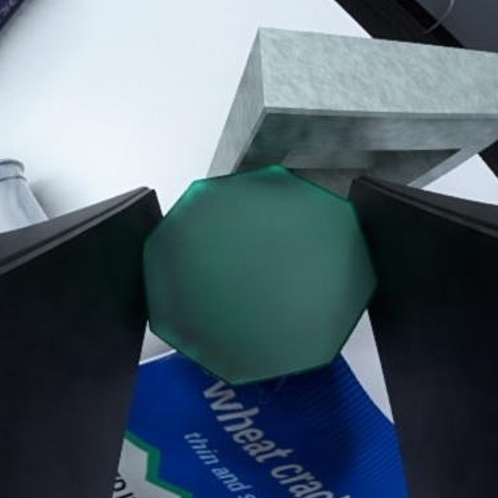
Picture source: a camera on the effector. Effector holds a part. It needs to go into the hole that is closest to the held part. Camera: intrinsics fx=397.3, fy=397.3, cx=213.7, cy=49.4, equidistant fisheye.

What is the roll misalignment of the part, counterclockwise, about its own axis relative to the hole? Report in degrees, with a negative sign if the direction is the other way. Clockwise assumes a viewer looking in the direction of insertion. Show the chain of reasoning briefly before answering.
Across its leading end, its midline runs from (200, 216) to (282, 200)
Matched to the hole, that would run from (200, 213) to (280, 203)
So it's rolled about 13° counterclockwise
Answer: 13
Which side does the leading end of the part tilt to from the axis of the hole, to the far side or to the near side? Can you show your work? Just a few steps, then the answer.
If it were straight, the part would be seen about 76° from end-on
It's seen about 70° from end-on
Its rear end leans 76 - 70 = 6° to the near side, so its leading end points to the far side
Answer: Far side
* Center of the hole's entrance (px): (344, 184)
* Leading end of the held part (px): (241, 208)
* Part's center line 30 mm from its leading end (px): (268, 339)
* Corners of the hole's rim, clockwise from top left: (291, 149), (464, 147), (374, 204), (243, 207)
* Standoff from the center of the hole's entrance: 4.1 mm
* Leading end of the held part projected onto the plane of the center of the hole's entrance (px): (241, 191)
